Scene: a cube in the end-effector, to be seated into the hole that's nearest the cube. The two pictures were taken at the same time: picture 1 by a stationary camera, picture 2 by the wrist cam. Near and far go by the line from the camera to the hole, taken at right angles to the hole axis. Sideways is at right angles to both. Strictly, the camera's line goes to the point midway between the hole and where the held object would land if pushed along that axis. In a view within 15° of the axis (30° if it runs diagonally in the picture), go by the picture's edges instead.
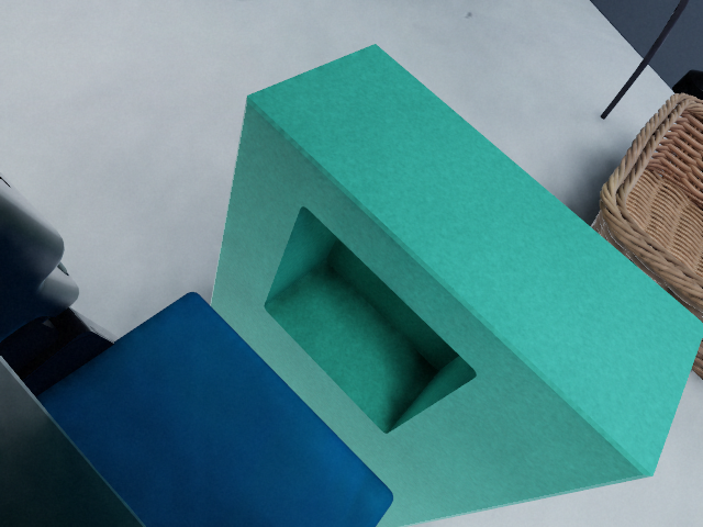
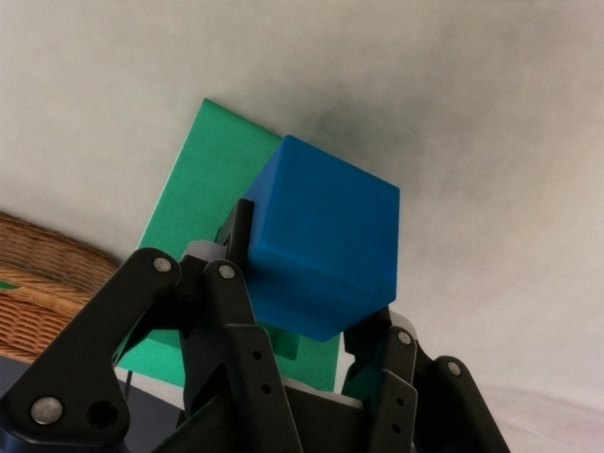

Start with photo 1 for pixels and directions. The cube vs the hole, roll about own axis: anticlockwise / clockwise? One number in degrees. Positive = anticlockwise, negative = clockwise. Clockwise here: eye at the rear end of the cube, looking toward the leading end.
1
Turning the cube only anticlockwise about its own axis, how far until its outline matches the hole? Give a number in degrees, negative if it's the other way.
-1
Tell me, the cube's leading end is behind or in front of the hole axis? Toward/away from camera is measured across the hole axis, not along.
in front
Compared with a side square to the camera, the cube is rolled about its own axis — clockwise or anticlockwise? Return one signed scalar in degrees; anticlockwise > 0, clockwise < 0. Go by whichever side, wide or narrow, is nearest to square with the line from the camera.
5
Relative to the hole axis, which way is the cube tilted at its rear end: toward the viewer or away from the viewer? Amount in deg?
1° toward
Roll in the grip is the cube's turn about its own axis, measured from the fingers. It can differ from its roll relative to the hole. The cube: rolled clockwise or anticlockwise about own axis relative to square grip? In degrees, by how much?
0°
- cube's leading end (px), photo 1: [267, 424]
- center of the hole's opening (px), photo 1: [349, 334]
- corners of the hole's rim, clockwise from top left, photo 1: [302, 203], [479, 374], [385, 434], [263, 307]
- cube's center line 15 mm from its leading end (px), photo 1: [210, 480]
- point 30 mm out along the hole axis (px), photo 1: [263, 414]
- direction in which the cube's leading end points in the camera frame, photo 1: [0.62, -0.51, 0.59]
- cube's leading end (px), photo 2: [279, 270]
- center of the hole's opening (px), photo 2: [256, 291]
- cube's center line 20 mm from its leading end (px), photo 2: [301, 250]
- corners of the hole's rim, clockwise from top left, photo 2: [219, 225], [312, 266], [295, 361], [187, 322]
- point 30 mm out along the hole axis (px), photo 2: [284, 265]
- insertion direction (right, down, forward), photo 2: [-0.47, 0.47, 0.74]
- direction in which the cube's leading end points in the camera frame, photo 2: [-0.46, 0.47, 0.76]
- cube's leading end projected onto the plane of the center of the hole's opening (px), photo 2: [249, 299]
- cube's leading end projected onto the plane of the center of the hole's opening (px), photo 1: [363, 333]
